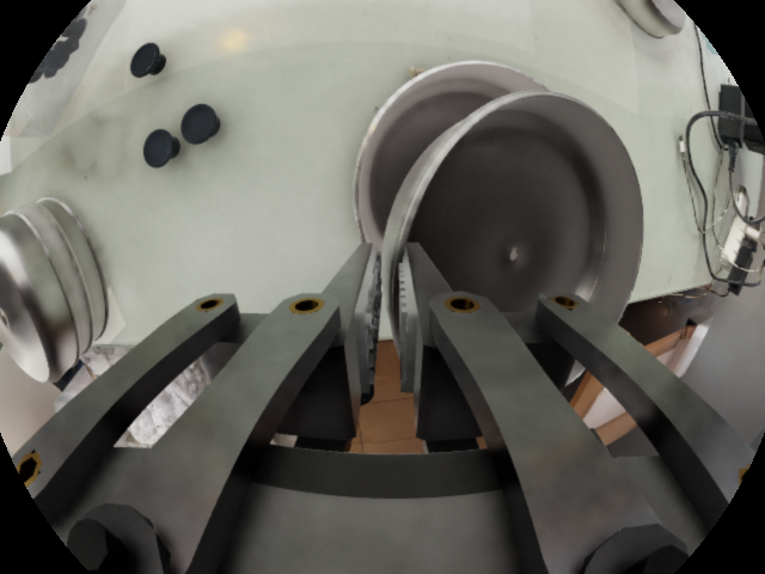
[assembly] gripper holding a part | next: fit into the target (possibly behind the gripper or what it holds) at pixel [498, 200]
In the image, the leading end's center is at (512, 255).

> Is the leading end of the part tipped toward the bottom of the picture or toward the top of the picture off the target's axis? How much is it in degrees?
Down, 6°

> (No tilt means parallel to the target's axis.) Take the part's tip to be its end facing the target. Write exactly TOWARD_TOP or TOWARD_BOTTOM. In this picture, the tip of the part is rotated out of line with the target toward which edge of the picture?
TOWARD_BOTTOM

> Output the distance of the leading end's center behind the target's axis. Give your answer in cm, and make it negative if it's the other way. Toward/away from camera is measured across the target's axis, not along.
1.44

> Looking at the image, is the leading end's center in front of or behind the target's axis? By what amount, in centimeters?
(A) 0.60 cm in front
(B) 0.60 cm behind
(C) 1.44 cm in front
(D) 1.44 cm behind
D

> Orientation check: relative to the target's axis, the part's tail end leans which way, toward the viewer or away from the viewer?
Away

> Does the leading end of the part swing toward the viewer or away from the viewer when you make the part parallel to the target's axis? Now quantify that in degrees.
Away, 3°

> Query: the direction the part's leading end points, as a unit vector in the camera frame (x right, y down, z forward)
[-0.22, -0.36, 0.91]

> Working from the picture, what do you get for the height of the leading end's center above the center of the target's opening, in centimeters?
1.42 cm

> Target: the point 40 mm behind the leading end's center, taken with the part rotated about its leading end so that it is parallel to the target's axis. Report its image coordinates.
(557, 288)

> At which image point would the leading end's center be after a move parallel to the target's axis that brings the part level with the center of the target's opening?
(499, 246)
